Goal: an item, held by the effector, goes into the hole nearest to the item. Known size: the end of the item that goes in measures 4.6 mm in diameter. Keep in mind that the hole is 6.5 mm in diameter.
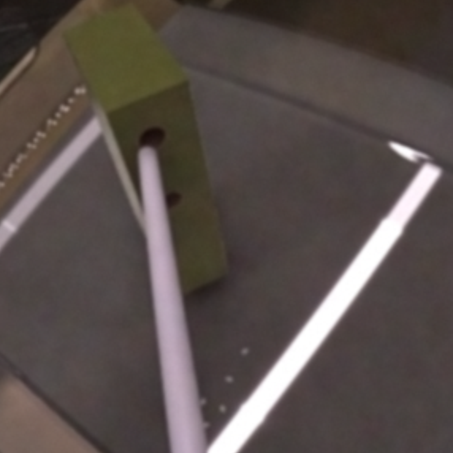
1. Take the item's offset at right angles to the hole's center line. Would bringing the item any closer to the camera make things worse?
No
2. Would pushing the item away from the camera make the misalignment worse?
Yes
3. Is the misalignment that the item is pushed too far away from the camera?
Yes
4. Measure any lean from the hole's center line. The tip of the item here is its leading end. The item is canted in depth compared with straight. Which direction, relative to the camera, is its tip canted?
Away from the camera
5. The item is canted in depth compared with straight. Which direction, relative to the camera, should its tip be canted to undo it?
Toward the camera
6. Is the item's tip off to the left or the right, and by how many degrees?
The right, 12°
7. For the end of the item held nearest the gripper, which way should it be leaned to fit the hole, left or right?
right
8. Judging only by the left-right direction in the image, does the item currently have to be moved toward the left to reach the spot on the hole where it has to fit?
No
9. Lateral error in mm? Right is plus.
-2.6 mm
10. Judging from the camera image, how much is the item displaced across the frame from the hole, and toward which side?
2.6 mm toward the left
